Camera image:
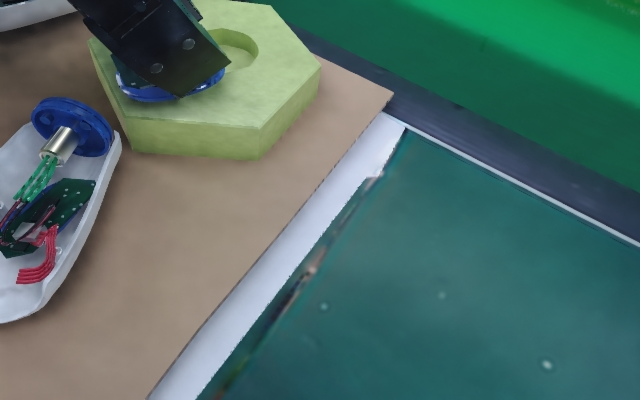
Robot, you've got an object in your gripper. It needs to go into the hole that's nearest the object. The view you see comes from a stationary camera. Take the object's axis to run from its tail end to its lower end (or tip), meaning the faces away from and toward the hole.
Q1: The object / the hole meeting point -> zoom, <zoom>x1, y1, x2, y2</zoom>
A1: <zoom>10, 0, 350, 340</zoom>
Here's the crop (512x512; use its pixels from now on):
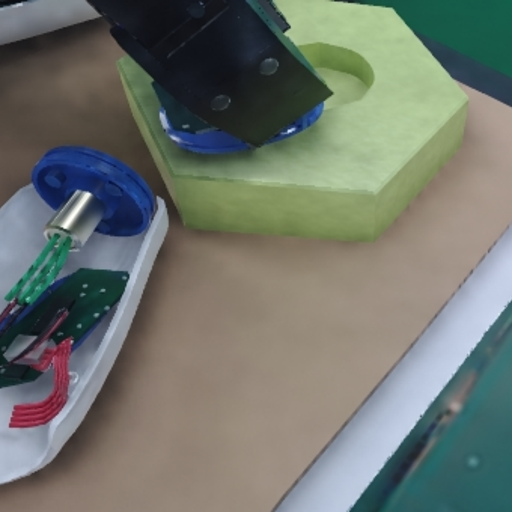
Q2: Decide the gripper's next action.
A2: Move the object 16.7 mm right and 19.7 mm away from the camera. Then push it straight in.
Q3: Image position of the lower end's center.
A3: (247, 117)
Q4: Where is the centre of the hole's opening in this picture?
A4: (297, 79)
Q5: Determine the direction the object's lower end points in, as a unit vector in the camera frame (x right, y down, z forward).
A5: [-0.13, 0.59, 0.79]
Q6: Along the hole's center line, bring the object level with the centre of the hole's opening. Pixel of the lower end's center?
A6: (247, 120)
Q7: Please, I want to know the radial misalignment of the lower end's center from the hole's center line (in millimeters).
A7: 25.8 mm
